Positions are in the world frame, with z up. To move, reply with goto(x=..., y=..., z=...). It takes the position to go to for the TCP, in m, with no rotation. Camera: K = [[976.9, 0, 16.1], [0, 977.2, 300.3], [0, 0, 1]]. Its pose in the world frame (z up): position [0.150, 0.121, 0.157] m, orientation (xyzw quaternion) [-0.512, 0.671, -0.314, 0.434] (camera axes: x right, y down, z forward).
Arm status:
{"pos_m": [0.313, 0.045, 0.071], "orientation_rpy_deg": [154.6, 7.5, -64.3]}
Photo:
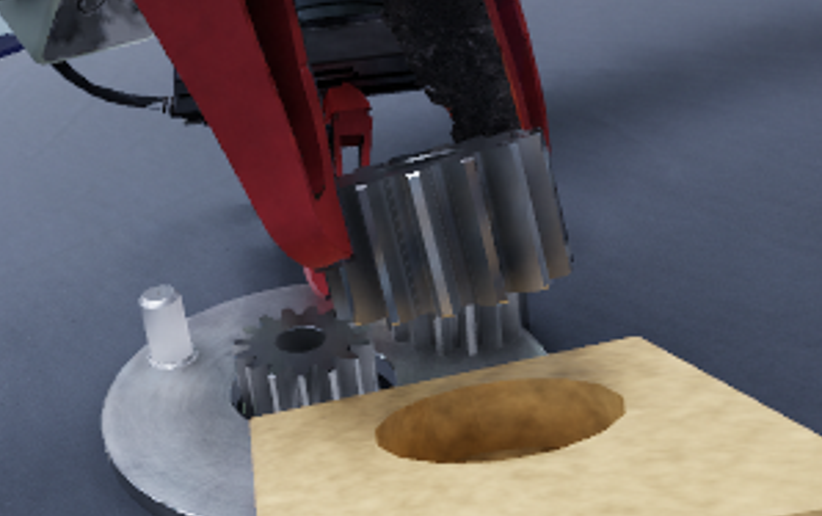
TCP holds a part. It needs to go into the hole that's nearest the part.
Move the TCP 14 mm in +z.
goto(x=0.313, y=0.045, z=0.085)
